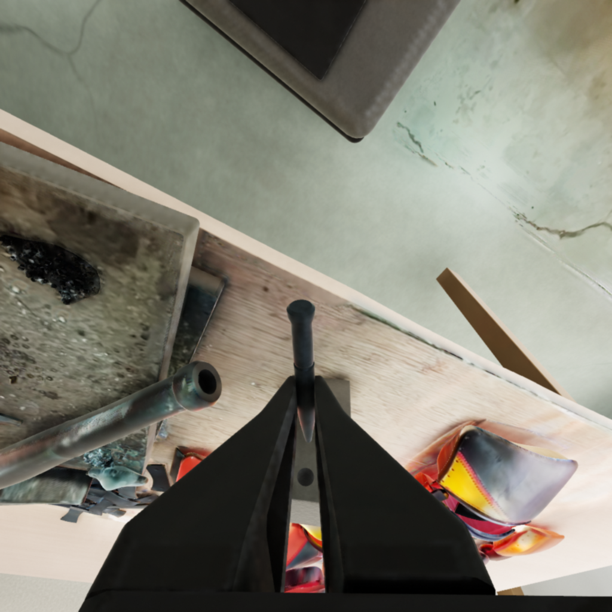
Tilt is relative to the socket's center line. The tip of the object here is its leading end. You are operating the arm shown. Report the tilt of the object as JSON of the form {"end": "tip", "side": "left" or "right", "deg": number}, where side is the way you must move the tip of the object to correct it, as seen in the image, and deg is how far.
{"end": "tip", "side": "left", "deg": 4}

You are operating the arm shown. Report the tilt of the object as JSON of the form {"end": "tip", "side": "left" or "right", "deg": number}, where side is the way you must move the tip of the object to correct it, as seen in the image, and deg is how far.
{"end": "tip", "side": "left", "deg": 4}

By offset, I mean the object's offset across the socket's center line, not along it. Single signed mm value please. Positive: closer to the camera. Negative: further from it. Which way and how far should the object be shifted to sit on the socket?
4.0
